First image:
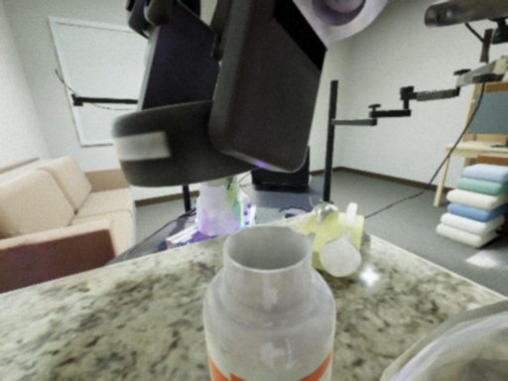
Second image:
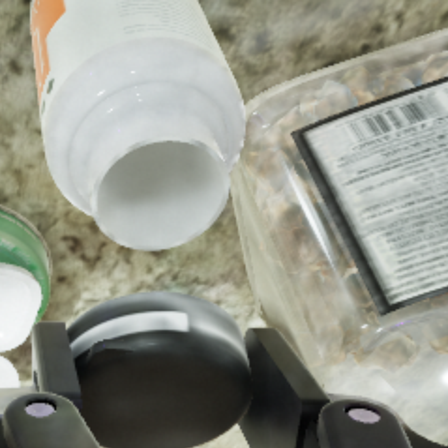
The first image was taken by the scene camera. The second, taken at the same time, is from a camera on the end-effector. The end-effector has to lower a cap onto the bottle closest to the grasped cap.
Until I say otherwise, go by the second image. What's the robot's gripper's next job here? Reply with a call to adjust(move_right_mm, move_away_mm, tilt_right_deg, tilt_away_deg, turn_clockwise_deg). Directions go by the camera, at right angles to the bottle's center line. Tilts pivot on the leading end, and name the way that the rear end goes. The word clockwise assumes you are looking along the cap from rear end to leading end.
adjust(10.4, -16.2, 5, -3, 0)
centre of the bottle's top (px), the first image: (266, 244)
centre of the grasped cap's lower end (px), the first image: (206, 164)
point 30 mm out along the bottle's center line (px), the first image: (265, 161)
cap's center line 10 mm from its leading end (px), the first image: (198, 127)
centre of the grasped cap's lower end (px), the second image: (148, 352)
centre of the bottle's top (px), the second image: (159, 196)
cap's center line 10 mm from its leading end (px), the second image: (152, 390)
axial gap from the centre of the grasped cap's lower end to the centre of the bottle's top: 31.3 mm
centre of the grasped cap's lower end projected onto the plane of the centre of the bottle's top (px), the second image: (129, 259)
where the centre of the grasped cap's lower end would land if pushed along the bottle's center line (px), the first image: (216, 261)
